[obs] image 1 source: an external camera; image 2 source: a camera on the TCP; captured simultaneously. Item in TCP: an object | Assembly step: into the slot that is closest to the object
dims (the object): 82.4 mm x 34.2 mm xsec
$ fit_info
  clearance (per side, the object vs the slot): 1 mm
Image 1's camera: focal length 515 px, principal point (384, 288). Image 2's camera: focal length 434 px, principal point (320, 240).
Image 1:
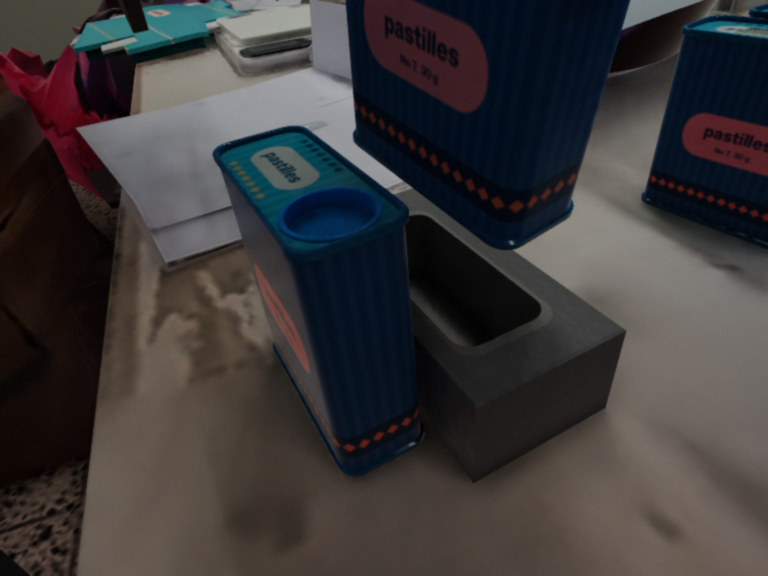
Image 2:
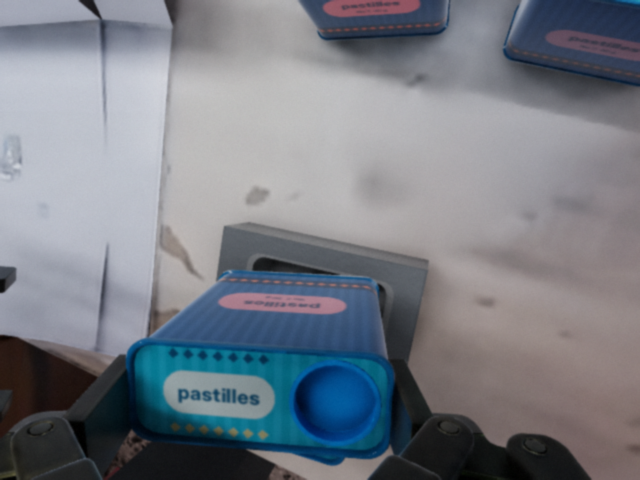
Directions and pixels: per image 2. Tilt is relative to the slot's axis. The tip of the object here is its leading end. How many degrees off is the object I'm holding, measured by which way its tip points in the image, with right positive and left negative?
-10°

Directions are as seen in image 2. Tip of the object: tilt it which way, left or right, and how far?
10° to the right

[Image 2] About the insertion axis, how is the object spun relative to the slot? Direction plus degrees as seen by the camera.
CCW 8°

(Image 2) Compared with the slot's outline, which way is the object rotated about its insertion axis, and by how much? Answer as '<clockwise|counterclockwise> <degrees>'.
counterclockwise 8

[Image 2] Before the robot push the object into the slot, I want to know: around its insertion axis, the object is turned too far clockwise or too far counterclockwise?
Too far counterclockwise

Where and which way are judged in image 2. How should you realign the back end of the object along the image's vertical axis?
Tilt it up

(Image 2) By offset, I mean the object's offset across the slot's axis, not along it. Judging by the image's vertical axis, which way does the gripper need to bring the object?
Down

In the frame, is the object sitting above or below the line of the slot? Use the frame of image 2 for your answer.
Above

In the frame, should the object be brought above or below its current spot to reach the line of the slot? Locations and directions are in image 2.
Below

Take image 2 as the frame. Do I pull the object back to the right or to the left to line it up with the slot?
left

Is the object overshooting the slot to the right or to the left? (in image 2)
right
